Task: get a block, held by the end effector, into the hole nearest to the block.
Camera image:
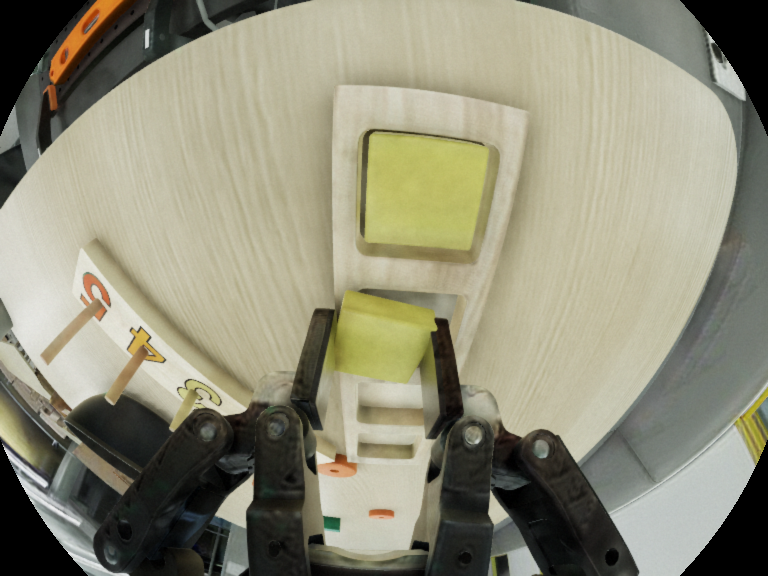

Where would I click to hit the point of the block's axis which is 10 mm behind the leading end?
(378, 351)
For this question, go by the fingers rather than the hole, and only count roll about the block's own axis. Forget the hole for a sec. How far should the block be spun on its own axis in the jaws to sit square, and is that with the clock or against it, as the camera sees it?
11.7 degrees against the clock
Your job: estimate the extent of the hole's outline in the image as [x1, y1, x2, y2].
[354, 287, 469, 369]
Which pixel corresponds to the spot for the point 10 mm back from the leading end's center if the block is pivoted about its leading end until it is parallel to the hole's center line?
(378, 350)
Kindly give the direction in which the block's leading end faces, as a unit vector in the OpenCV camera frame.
[0.02, -0.59, 0.81]
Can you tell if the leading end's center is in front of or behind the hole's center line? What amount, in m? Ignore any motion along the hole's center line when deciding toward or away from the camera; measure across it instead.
0.003 m in front
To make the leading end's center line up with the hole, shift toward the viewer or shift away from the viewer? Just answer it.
Away
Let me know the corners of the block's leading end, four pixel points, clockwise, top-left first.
(345, 287), (435, 308), (406, 364), (331, 349)
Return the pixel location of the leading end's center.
(379, 330)
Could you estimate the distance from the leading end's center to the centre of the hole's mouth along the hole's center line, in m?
0.001
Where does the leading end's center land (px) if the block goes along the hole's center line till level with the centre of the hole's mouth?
(379, 329)
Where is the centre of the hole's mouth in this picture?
(407, 334)
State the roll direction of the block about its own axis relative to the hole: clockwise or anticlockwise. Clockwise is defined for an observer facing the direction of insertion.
Clockwise
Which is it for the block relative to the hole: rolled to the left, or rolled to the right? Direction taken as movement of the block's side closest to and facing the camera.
Right
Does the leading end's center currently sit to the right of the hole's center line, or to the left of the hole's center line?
Left
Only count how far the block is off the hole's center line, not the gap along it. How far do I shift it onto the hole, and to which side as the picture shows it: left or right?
10 mm to the right
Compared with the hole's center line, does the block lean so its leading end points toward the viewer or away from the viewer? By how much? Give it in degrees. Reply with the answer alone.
2.6° toward
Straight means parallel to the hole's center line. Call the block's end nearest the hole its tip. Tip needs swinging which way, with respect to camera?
Away from the camera.
